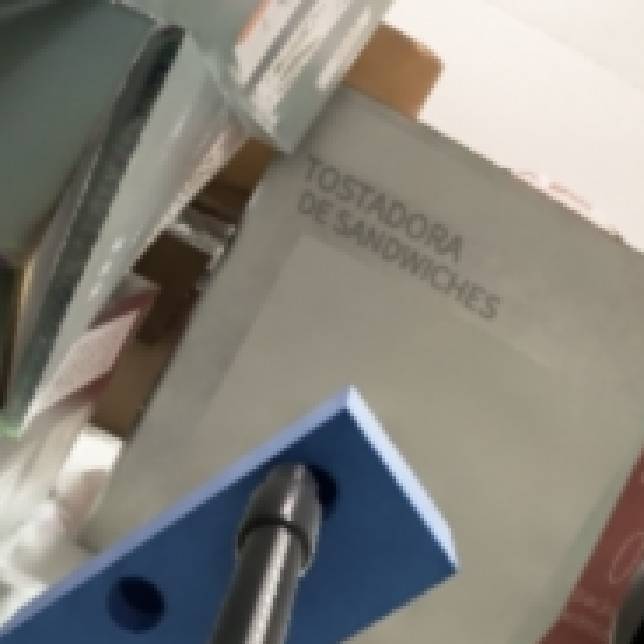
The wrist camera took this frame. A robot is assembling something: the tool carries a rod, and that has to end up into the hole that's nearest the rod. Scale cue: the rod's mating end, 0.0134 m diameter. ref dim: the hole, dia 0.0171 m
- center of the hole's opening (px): [305, 495]
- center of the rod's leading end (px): [291, 485]
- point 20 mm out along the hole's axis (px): [298, 517]
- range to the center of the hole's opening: 24.4 cm
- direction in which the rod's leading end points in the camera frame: [0.18, -0.34, 0.92]
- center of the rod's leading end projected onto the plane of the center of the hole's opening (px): [291, 484]
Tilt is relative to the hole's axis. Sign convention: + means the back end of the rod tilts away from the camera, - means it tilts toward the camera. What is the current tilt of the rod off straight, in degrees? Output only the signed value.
+7.1
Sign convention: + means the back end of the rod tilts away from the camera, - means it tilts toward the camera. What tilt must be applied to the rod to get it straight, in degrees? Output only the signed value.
-7.1
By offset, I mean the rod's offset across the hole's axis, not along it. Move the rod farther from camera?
Yes
